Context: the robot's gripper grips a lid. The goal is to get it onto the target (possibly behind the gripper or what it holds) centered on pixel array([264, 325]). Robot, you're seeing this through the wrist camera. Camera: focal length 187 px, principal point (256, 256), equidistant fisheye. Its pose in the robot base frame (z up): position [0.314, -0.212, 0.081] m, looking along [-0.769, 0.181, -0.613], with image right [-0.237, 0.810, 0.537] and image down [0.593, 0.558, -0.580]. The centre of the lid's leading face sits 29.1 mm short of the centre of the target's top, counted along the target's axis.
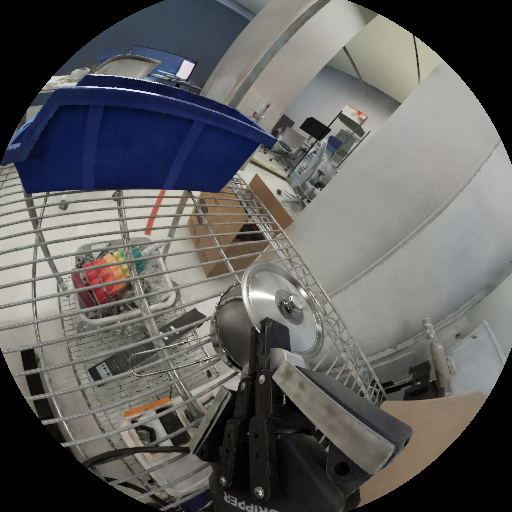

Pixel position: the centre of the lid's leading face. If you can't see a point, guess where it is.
(286, 309)

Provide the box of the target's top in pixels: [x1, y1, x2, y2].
[214, 280, 302, 378]

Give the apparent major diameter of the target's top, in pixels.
103

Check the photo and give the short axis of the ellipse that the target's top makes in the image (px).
81

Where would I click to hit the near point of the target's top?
(221, 348)

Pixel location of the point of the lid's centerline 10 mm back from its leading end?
(294, 303)

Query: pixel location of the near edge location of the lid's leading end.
(257, 325)

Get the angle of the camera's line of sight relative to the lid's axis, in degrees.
59

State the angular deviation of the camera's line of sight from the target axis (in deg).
41

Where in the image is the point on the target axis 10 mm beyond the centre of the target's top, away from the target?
(270, 322)

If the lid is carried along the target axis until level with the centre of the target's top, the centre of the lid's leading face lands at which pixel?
(266, 321)

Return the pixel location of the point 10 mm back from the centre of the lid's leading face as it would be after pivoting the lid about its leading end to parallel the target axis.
(294, 304)

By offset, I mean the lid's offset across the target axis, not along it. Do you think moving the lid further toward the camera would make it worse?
No

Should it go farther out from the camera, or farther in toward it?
Farther in toward the camera, 6 mm.

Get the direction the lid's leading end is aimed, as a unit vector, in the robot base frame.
[0.16, -0.07, -0.98]

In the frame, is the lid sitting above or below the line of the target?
Above

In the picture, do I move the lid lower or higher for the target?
Move it lower in the picture.

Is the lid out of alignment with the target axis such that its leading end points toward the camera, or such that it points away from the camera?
Toward

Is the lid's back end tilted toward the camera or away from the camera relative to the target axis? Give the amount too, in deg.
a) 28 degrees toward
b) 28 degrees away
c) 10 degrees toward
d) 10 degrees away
d

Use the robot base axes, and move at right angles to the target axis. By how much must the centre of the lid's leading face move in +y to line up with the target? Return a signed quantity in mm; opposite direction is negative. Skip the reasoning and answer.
-1
